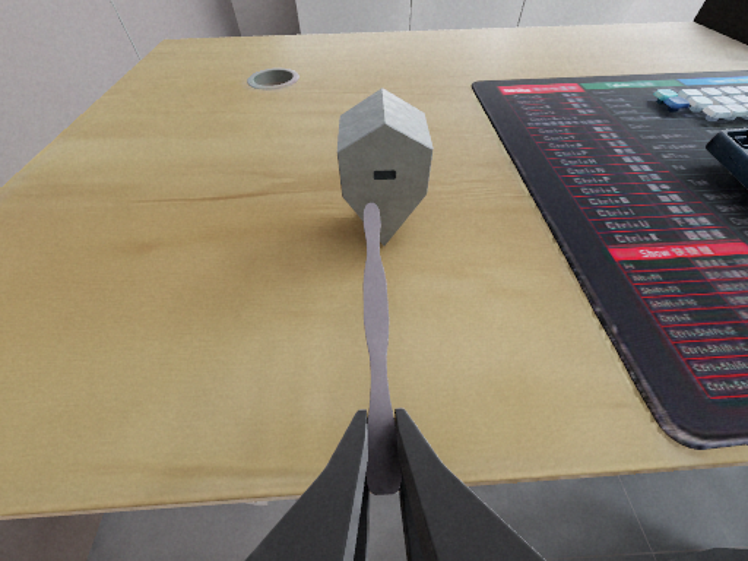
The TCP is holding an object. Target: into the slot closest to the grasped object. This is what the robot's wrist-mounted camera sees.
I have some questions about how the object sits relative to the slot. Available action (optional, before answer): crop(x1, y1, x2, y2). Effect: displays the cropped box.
crop(300, 110, 450, 260)
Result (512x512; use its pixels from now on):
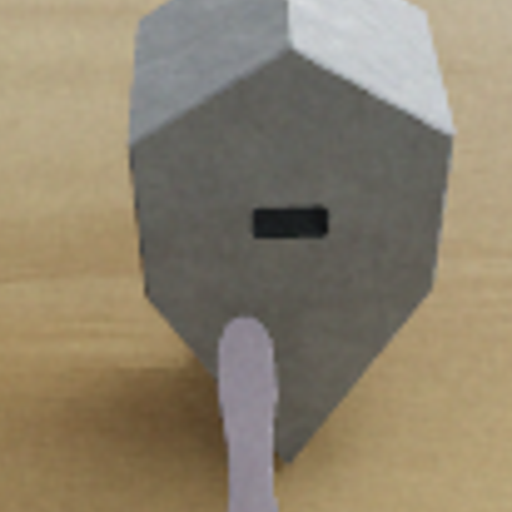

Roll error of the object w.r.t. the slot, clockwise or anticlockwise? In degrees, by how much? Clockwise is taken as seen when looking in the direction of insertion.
Unclear from this view: probably between 10° clockwise and 18° anticlockwise. A closer look or another angle would help.

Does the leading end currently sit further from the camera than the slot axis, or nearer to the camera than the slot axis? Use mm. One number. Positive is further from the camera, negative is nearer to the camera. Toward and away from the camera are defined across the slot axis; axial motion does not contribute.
-4

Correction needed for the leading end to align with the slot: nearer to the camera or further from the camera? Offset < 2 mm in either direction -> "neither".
Further

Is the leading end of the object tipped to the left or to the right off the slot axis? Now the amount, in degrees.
Left, 1°

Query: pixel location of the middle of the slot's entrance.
(290, 222)

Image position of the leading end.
(243, 318)

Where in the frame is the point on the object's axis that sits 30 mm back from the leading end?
(250, 471)

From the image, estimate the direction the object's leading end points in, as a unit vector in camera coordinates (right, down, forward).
[-0.04, -0.80, 0.60]

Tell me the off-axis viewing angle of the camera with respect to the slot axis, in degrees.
34°

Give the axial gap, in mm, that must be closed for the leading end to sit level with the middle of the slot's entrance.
29 mm

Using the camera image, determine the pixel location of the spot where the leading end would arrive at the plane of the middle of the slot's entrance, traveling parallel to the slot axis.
(240, 202)

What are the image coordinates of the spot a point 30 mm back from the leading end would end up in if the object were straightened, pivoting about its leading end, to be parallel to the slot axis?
(247, 469)
